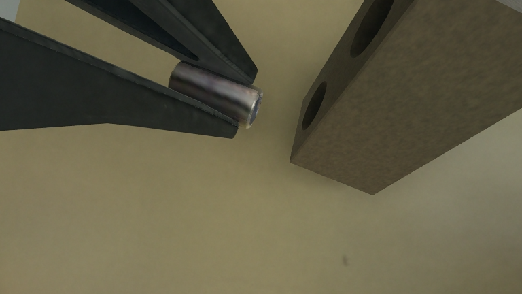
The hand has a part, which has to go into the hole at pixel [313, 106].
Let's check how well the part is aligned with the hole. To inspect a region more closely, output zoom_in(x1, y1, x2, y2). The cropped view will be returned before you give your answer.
zoom_in(110, 0, 360, 250)
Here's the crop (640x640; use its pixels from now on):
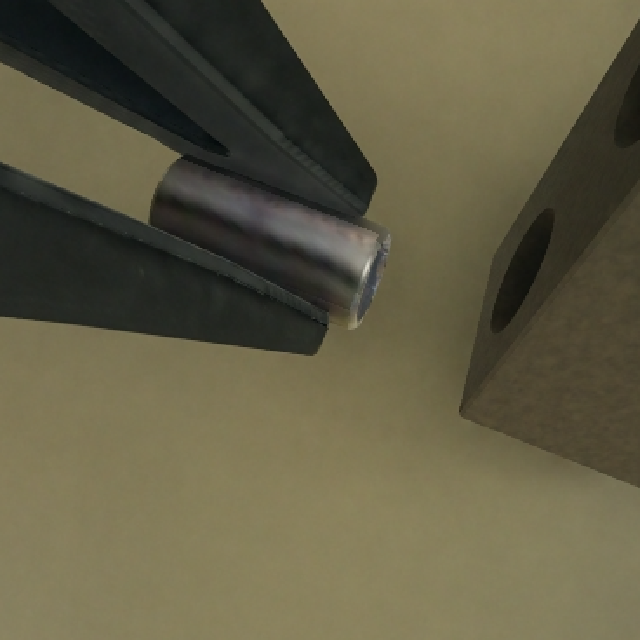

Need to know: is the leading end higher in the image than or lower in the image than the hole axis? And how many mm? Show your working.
Leading end at (373, 280), hole at (520, 271)
Gap along the axis ≈ 17.1 mm
Pushed straight in, it lands at (509, 336)
Its miss has a component of 64.4 px down in the image
Scale that way ≈ 8.34 px/mm
Offset = 64.4 / 8.34 = 7.7 mm
So: lower, 7.7 mm

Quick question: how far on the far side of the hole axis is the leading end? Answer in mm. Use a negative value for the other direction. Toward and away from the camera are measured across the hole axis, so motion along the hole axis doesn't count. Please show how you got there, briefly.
Leading end at (373, 280), hole at (520, 271)
Gap along the axis ≈ 17.1 mm
Pushed straight in, it lands at (509, 336)
Its miss has a component of 16.2 px toward the camera
Scale that way ≈ 1.88 px/mm
Offset = 16.2 / 1.88 = 8.6 mm
So: -8.6

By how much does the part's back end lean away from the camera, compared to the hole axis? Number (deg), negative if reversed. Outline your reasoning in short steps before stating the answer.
If it were straight, the part would be seen about 89° from end-on
It's seen about 98° from end-on
Its back end leans 98 - 89 = 9° away from the camera, so its leading end points toward the camera
So: 9
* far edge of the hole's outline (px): (507, 269)
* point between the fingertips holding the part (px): (322, 261)
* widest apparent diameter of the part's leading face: 110 px
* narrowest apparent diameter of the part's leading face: 15 px
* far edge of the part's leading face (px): (380, 280)
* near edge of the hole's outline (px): (537, 274)
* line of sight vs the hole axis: 78°
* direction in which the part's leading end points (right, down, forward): [0.93, 0.37, -0.07]
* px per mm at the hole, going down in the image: 8.1
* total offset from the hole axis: 11.5 mm
